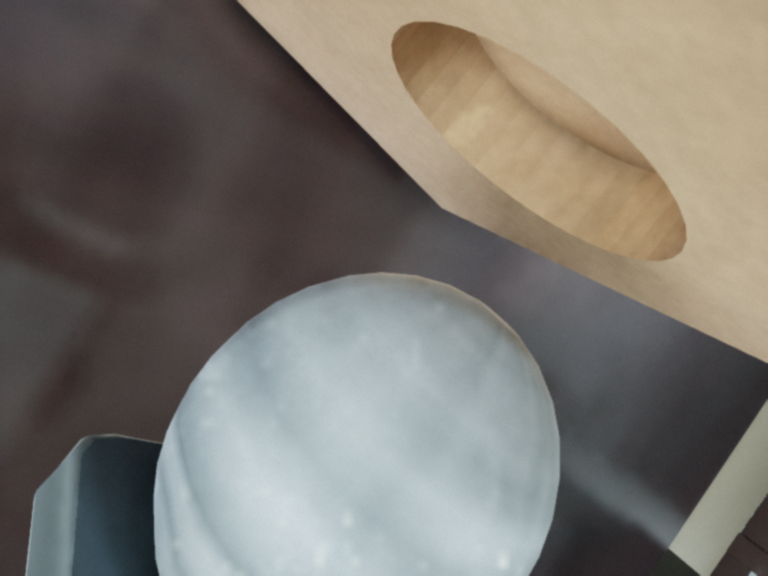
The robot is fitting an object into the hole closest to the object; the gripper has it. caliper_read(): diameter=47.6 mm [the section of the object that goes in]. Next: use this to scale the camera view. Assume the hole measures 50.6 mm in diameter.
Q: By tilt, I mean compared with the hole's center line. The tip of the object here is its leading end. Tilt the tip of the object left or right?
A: Left
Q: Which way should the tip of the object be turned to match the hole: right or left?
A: Left
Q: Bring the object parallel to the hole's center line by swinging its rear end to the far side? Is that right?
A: No
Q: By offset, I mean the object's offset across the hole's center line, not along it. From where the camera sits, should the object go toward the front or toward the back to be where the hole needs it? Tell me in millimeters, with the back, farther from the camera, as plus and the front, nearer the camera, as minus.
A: +3 mm
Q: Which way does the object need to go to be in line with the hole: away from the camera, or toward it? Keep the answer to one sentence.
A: It needs to go away from the camera.
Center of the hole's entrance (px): [526, 153]
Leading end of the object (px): [498, 319]
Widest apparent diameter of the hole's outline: 359 px
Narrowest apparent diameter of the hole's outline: 122 px
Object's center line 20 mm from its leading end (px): [404, 419]
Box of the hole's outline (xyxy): [391, 21, 686, 261]
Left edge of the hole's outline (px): [391, 53]
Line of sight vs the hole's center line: 72°
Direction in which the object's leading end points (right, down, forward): [0.65, -0.74, -0.18]
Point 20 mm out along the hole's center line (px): [441, 259]
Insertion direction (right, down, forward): [0.62, -0.78, 0.00]
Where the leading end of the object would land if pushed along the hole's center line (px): [596, 196]
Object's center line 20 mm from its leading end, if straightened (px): [409, 431]
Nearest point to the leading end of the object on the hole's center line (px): [433, 269]
